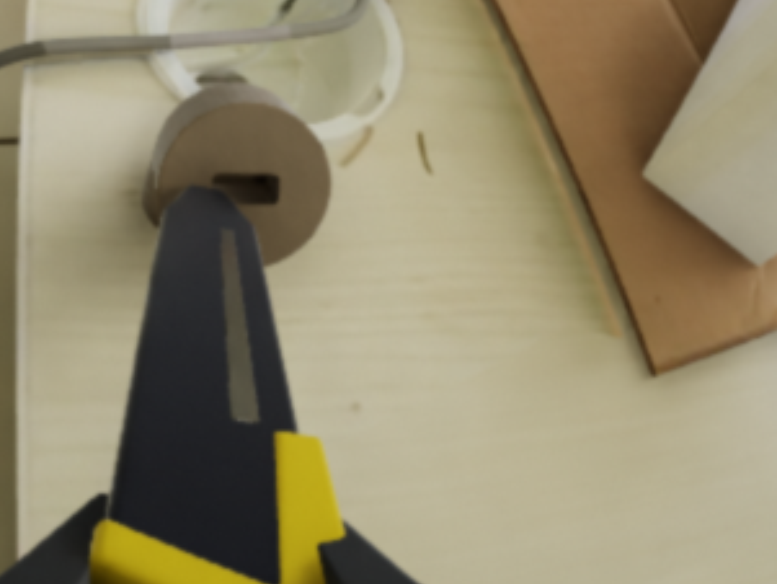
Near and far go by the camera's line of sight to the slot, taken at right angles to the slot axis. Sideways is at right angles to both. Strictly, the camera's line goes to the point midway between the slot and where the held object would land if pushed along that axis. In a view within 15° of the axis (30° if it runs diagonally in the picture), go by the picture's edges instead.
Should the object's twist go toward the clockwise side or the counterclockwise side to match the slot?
counterclockwise
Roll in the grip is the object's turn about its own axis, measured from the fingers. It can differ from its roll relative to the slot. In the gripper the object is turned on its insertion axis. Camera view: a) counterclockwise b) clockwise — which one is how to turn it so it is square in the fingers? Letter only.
a
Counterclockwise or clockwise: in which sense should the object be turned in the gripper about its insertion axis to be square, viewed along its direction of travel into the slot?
Counterclockwise
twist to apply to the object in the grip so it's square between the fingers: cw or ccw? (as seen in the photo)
ccw
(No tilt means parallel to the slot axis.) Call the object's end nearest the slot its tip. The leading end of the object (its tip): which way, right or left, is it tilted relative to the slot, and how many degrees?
Right, 6°
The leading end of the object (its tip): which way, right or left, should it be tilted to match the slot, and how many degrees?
Left, 6°
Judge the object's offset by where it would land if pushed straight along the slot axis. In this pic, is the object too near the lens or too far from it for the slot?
Too near
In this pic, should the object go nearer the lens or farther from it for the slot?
Farther
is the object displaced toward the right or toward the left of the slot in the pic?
toward the left
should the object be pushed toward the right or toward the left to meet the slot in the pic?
toward the right
